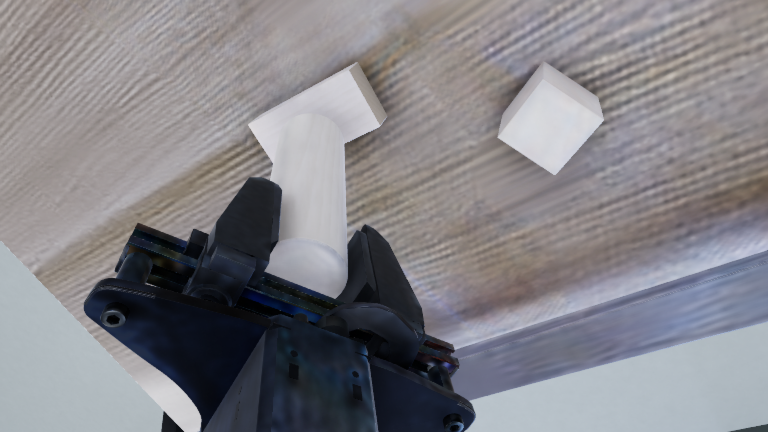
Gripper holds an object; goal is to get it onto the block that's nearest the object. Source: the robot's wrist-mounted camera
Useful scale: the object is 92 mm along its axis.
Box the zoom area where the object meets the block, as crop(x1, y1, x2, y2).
crop(90, 0, 470, 380)
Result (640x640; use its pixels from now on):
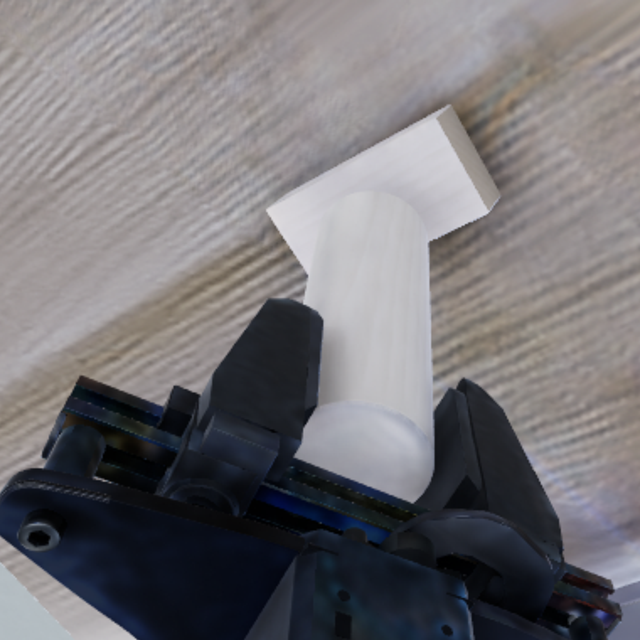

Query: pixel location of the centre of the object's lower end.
[372, 242]

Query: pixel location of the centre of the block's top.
[373, 211]

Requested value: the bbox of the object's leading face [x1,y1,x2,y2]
[316, 190, 428, 290]

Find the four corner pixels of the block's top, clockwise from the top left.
[264, 209], [435, 116], [489, 213], [319, 294]

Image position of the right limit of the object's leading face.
[428, 239]

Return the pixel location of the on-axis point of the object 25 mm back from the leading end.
[369, 288]

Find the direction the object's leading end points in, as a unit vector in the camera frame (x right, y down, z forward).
[-0.07, -0.56, 0.82]

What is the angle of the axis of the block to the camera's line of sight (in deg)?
29.6°

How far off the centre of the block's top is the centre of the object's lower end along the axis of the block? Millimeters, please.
14.5 mm

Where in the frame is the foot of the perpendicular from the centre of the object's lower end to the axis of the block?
[354, 230]

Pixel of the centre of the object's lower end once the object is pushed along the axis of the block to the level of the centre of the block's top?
[391, 223]

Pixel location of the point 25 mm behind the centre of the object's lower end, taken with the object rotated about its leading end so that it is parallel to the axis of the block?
[336, 280]

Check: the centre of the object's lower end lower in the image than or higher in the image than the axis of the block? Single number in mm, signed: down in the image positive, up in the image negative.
3.0

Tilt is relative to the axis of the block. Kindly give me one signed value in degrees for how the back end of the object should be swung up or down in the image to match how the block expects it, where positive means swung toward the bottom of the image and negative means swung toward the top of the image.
-4.5°

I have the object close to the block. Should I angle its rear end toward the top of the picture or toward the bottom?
Top

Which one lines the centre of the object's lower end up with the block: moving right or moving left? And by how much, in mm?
Left, 5.1 mm
